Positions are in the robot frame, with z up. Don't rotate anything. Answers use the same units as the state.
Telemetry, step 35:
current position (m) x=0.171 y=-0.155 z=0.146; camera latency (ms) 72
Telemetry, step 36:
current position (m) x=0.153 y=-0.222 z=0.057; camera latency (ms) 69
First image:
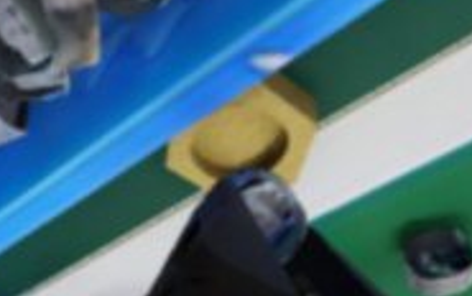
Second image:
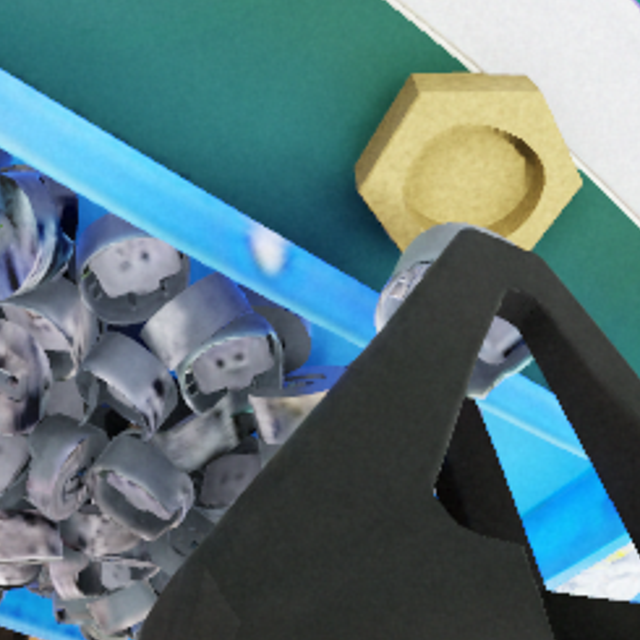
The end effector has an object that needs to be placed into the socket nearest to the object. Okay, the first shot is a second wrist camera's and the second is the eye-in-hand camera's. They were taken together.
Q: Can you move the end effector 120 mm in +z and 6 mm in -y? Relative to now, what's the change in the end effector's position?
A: x=0.000 y=-0.006 z=0.120

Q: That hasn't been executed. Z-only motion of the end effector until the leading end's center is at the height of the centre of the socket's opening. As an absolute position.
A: x=0.153 y=-0.222 z=0.019

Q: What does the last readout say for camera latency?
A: 69 ms
